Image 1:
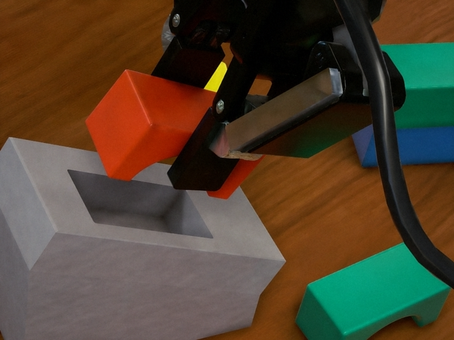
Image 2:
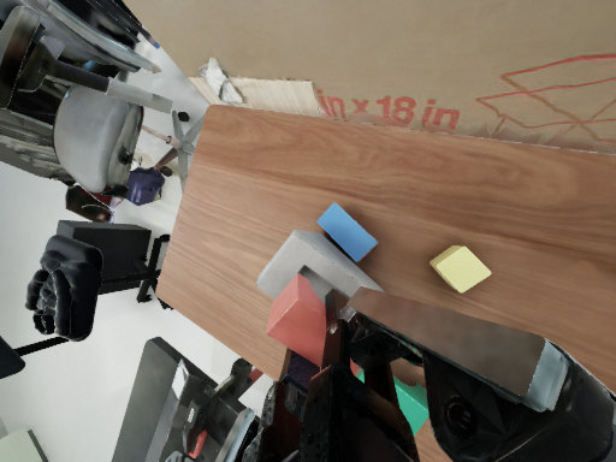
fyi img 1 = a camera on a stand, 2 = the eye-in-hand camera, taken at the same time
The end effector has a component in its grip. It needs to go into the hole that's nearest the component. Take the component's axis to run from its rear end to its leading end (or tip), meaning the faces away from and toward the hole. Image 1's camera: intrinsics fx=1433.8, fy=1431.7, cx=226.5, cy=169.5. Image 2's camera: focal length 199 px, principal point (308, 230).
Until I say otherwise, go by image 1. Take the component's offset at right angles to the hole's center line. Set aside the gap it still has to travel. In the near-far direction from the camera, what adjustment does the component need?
Move it farther from the camera.
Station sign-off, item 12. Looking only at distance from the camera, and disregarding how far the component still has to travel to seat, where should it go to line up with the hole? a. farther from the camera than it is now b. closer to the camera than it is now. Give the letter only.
a
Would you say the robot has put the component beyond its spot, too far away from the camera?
No
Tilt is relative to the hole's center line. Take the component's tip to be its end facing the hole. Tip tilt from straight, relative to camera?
3.1° away from the camera.
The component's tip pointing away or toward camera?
away
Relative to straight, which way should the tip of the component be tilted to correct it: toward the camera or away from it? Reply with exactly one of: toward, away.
toward
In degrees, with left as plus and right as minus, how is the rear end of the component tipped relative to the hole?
-4.5°
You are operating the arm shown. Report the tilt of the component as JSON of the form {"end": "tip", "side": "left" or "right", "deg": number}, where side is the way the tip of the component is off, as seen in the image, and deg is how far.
{"end": "tip", "side": "left", "deg": 4.5}
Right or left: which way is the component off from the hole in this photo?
It's off to the left.
